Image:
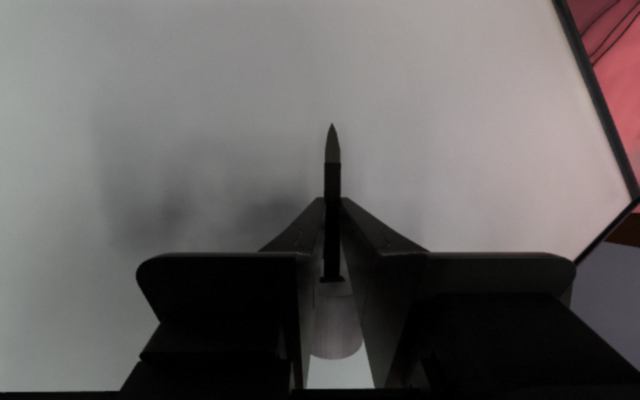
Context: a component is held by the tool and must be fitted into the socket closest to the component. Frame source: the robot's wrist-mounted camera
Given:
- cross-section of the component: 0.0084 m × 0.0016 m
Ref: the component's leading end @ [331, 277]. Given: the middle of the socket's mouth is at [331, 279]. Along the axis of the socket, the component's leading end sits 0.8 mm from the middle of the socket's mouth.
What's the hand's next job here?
Twist the component 4.7 degrees counterclockwise, as seen from its back end. Then slide it straight in.
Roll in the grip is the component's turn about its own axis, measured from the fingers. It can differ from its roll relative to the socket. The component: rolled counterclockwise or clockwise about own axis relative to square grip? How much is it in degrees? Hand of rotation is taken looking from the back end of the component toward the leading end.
Unclear from this view: somewhere between 1.0 degrees clockwise and 29.0 degrees counterclockwise. I'd look again from closer, or from another side.
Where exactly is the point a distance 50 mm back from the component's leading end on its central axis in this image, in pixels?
[332, 182]
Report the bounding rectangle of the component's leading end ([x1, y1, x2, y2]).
[323, 276, 339, 278]
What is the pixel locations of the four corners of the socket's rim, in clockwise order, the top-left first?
[317, 277], [342, 275], [346, 281], [319, 283]
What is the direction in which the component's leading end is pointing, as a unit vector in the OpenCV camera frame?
[-0.01, 1.00, 0.07]
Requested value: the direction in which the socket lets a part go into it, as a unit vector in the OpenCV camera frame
[-0.03, 1.00, 0.07]
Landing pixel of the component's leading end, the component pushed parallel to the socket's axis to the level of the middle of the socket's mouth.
[331, 279]
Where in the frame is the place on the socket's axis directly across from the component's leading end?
[331, 277]
